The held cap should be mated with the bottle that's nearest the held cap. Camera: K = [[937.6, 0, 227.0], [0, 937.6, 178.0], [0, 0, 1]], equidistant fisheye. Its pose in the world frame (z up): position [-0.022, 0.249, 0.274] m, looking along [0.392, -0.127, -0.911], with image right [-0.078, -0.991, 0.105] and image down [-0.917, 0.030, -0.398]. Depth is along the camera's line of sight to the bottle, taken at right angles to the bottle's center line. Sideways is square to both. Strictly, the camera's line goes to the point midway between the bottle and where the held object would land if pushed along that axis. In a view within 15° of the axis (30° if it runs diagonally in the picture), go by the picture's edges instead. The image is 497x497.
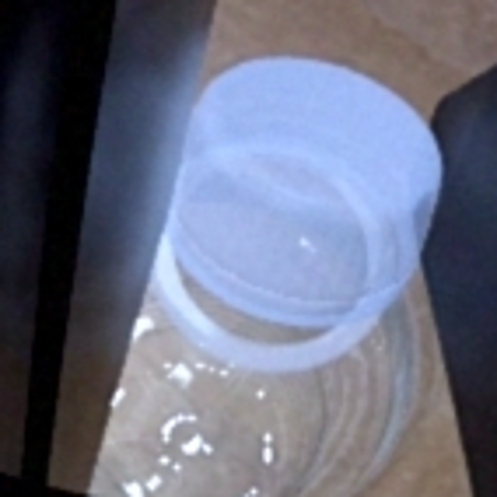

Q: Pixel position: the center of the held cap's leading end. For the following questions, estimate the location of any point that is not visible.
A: [289, 226]

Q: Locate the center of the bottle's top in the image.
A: [274, 246]

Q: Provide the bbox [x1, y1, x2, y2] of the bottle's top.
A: [146, 132, 396, 370]

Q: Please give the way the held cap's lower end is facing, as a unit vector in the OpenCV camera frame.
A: [-0.21, 0.74, 0.64]

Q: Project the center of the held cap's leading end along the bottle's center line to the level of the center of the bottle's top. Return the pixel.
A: [278, 250]

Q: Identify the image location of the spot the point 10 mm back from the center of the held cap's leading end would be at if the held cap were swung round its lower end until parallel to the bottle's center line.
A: [306, 190]

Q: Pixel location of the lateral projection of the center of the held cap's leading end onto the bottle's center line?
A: [285, 221]

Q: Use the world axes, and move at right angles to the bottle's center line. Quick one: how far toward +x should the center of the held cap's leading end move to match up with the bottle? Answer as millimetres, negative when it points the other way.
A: 0.6

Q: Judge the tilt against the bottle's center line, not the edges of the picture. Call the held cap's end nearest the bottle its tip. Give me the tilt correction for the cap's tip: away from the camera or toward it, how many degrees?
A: Away from the camera, 26°

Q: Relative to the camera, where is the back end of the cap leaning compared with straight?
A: Away from the camera

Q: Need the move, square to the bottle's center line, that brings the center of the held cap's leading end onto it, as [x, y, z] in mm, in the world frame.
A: [0.6, 0.4, 0.0]

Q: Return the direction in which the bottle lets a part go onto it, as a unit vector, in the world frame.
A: [0.00, 0.00, -1.00]

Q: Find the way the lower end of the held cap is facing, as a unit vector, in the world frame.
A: [-0.41, 0.15, -0.90]

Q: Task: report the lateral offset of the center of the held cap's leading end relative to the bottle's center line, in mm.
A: 0.7 mm
